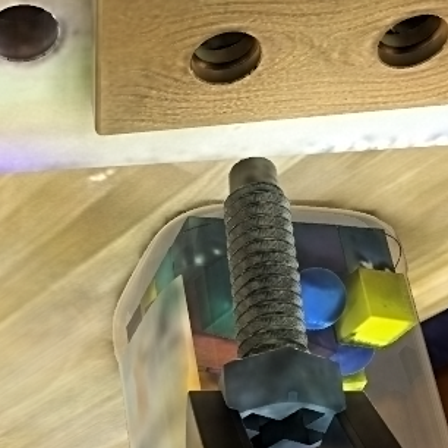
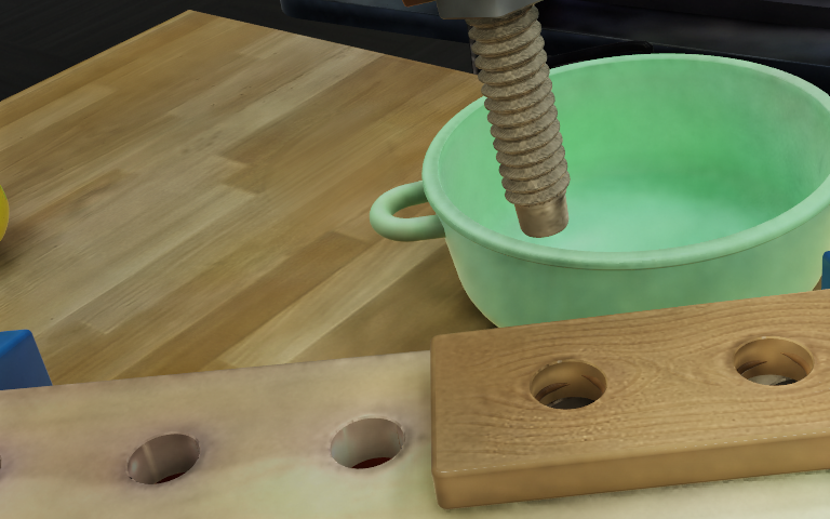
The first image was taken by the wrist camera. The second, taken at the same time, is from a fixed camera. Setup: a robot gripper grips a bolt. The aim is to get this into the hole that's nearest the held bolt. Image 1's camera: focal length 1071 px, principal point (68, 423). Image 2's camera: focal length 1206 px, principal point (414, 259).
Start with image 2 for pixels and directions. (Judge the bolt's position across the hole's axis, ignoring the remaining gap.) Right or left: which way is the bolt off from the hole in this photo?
It's off to the left.
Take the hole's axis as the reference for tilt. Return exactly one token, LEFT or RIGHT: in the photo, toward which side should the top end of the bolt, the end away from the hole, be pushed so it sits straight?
RIGHT
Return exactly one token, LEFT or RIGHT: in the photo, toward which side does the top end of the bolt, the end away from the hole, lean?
LEFT
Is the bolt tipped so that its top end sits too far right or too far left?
left
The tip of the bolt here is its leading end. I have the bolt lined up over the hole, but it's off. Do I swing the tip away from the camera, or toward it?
Away from the camera.
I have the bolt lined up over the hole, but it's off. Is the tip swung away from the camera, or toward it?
Toward the camera.
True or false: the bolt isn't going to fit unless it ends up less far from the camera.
True
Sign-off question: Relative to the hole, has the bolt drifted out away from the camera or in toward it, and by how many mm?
Out away from the camera, 5.2 mm
